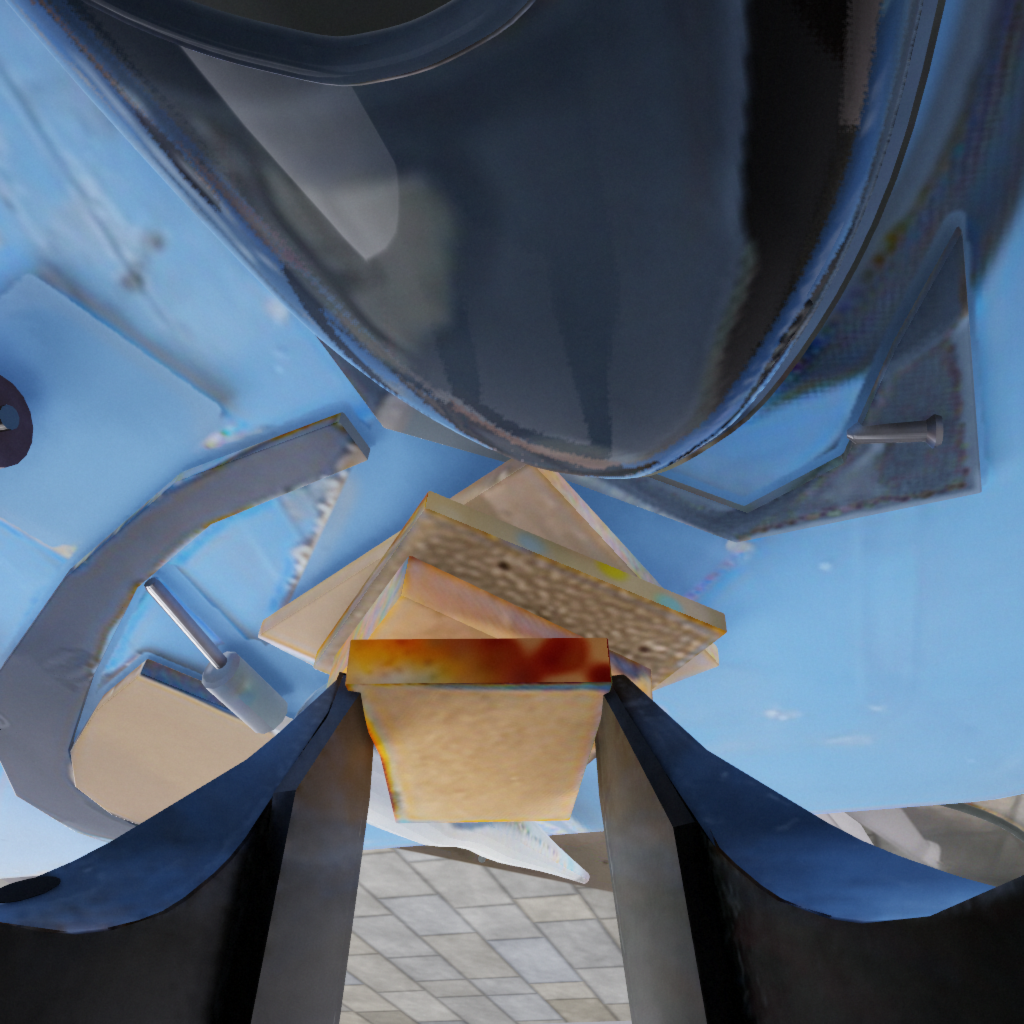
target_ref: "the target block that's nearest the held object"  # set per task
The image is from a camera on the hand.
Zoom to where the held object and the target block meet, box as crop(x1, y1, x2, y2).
crop(190, 404, 810, 1024)
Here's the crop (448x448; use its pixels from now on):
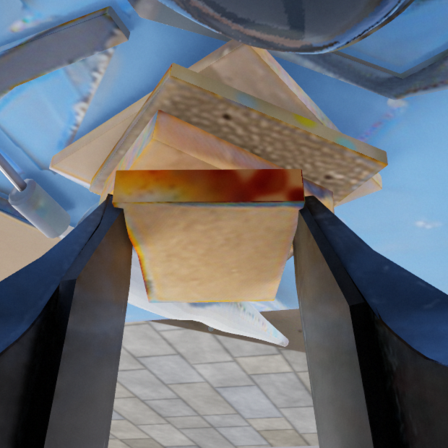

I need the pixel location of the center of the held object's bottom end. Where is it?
(210, 229)

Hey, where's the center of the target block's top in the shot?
(219, 214)

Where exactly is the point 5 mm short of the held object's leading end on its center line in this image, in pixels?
(210, 248)

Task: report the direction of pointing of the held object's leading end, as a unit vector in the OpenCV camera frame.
[-0.02, -0.76, 0.65]

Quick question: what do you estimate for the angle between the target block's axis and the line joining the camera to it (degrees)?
58

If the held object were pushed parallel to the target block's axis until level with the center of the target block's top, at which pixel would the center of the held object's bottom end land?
(212, 209)

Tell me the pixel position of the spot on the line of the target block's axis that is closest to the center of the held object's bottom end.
(217, 234)

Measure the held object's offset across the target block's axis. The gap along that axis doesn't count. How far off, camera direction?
2.1 mm too close to the camera.

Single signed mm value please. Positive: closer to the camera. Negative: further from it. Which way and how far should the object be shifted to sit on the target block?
-2.1

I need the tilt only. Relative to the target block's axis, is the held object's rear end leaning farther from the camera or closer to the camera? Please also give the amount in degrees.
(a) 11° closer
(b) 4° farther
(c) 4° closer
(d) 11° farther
b

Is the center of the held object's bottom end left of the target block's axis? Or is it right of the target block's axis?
Left

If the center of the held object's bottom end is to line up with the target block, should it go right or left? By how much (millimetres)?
1.9 mm right

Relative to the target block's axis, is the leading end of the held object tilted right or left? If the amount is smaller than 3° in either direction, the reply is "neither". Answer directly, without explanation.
Left
